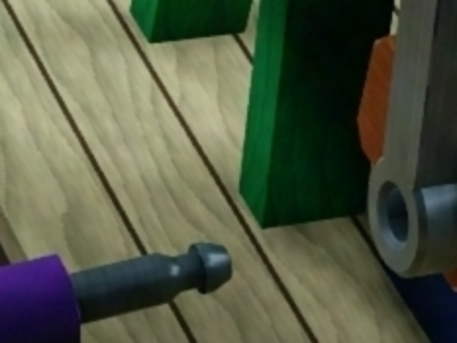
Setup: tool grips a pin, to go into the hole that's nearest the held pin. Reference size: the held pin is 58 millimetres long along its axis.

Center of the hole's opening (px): x=393, y=215
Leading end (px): x=226, y=262
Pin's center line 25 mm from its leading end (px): x=21, y=312
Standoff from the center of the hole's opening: 20.9 mm
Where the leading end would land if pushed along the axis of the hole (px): x=388, y=235

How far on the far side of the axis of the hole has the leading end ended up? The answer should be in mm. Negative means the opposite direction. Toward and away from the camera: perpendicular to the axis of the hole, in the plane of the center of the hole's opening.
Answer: 2.2

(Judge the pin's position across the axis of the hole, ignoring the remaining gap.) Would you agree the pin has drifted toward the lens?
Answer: No

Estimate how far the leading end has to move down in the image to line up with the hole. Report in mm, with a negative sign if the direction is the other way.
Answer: -2.2

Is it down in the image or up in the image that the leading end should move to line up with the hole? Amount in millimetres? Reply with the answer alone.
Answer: Up, 2.2 mm

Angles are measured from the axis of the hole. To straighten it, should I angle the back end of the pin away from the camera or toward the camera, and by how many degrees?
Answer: Toward the camera, 4 degrees

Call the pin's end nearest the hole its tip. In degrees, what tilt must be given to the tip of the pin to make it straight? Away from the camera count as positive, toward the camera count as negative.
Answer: +4°

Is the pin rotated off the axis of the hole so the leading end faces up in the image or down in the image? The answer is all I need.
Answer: Up
